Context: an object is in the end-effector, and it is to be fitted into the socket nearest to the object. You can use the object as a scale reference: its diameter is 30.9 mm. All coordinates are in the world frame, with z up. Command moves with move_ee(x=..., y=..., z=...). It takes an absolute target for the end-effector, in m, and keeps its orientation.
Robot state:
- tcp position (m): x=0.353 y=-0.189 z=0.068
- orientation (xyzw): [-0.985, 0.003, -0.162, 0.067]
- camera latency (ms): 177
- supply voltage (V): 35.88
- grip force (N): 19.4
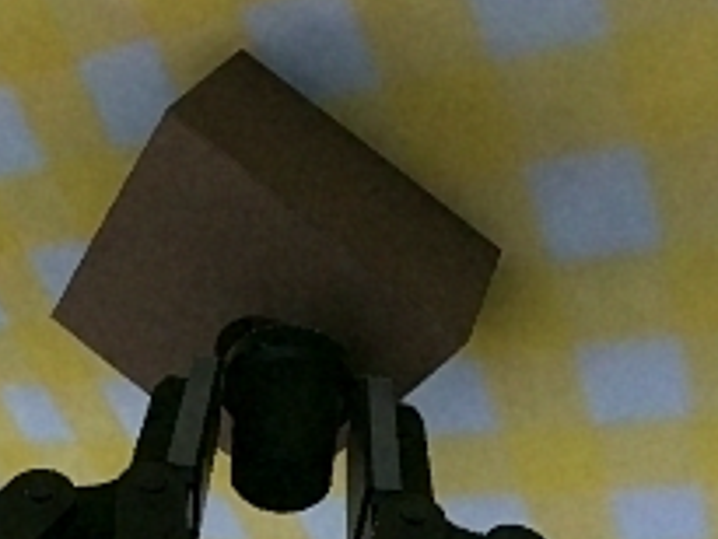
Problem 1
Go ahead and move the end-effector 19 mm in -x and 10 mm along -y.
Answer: move_ee(x=0.334, y=-0.199, z=0.068)
